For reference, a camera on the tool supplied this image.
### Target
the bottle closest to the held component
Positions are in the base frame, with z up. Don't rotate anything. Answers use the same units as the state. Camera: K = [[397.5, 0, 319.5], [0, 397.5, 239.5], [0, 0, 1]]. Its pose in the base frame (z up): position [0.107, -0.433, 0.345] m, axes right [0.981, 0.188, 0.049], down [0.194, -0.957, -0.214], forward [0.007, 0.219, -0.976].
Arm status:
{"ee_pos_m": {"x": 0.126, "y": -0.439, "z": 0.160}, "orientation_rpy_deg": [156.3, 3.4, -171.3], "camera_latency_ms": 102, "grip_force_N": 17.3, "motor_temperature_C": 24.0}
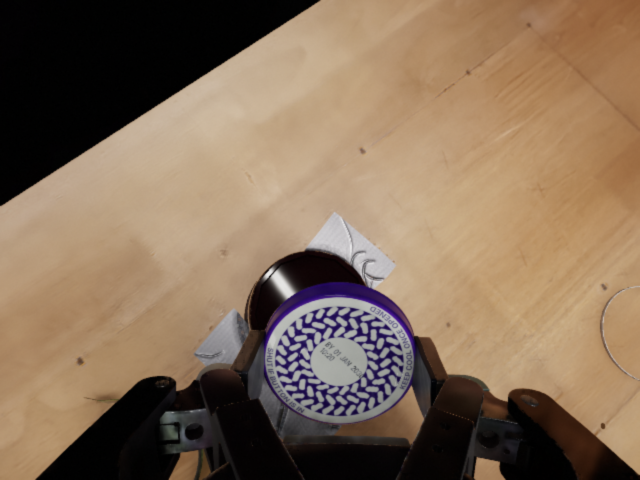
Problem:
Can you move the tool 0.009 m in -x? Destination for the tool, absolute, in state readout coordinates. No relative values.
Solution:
{"x": 0.117, "y": -0.439, "z": 0.160}
